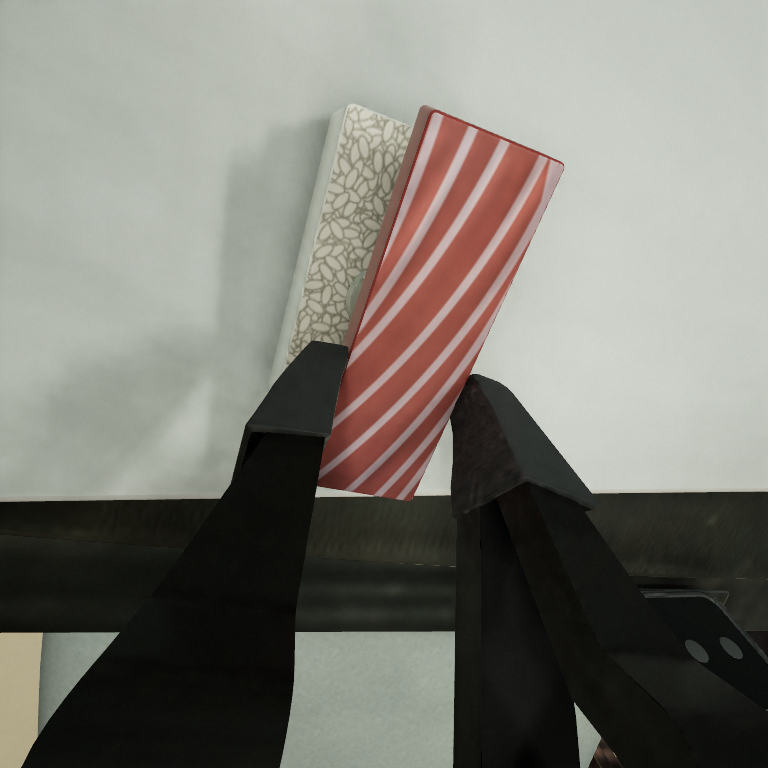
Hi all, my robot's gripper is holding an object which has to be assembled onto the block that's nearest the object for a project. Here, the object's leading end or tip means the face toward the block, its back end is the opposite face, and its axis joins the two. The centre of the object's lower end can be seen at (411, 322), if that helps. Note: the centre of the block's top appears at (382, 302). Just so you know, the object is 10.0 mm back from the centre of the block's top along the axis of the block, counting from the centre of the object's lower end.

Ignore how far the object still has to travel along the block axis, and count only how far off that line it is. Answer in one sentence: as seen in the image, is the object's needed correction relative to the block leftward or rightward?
Its needed correction is leftward.
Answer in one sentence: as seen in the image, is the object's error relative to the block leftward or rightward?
Its error is rightward.
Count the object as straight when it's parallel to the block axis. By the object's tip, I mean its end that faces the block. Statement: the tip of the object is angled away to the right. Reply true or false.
true
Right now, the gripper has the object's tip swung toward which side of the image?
Right
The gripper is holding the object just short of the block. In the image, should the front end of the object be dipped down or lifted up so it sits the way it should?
down
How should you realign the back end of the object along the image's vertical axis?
Tilt it up
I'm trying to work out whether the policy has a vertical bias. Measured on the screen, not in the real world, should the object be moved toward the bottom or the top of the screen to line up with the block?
Top
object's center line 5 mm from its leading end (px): (416, 333)
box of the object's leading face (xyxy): [305, 102, 548, 475]
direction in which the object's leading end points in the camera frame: [-0.13, -0.51, 0.85]
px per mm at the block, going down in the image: 4.5
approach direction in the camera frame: [-0.22, -0.35, 0.91]
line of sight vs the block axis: 18°
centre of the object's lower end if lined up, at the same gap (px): (393, 313)
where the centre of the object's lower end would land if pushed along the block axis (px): (399, 311)
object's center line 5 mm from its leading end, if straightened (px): (418, 328)
